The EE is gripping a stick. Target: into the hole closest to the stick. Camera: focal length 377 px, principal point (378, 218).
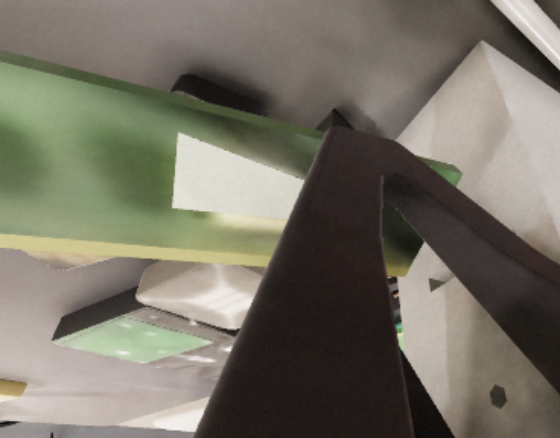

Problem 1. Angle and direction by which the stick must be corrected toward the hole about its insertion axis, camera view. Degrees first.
20° clockwise
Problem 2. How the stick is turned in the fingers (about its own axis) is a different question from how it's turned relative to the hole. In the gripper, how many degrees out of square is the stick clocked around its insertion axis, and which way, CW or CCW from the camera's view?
10° CCW
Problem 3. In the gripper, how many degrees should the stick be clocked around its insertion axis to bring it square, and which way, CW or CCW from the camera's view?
10° CW
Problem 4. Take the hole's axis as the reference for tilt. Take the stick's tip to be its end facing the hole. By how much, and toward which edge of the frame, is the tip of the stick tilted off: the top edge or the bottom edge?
8° toward the top edge
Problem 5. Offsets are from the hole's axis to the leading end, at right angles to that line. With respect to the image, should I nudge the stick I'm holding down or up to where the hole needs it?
down
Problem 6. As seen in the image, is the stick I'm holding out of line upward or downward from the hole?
upward
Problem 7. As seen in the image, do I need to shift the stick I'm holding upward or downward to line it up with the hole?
downward
